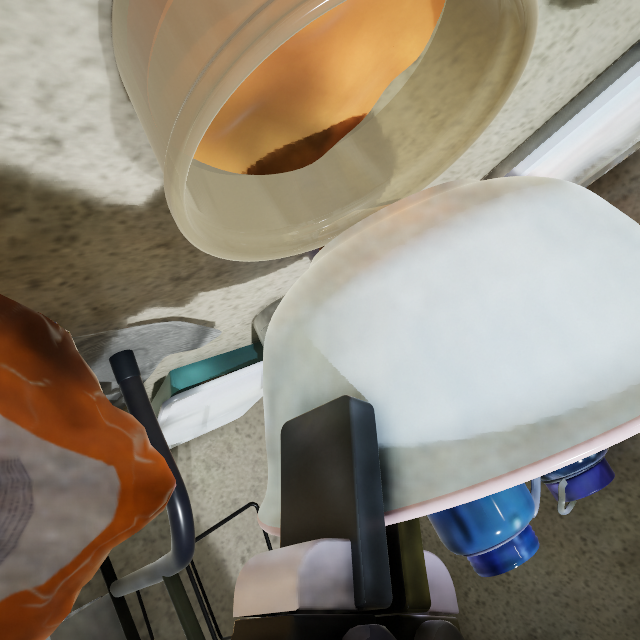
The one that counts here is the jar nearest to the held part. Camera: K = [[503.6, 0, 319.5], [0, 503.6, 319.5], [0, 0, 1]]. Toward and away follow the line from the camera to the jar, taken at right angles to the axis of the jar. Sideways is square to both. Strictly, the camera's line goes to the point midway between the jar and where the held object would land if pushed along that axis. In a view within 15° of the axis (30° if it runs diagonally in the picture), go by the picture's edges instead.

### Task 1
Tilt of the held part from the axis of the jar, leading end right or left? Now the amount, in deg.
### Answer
Right, 6°

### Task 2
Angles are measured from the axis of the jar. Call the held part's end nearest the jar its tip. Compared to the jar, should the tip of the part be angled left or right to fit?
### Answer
Left.

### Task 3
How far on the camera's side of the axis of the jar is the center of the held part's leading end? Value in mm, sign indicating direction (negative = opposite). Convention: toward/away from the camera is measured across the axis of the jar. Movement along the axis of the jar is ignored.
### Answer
-34.2

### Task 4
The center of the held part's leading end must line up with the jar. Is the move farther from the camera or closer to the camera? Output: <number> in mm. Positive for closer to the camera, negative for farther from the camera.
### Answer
34.2

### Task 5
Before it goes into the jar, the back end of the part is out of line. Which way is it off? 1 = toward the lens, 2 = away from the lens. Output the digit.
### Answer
2
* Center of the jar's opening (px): [359, 152]
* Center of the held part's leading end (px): [393, 229]
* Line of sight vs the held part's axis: 78°
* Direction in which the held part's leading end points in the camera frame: [-0.41, -0.91, 0.11]
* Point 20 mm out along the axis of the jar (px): [397, 213]
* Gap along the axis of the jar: 11.3 mm
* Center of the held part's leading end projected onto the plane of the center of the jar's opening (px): [376, 201]
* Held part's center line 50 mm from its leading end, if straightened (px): [476, 365]
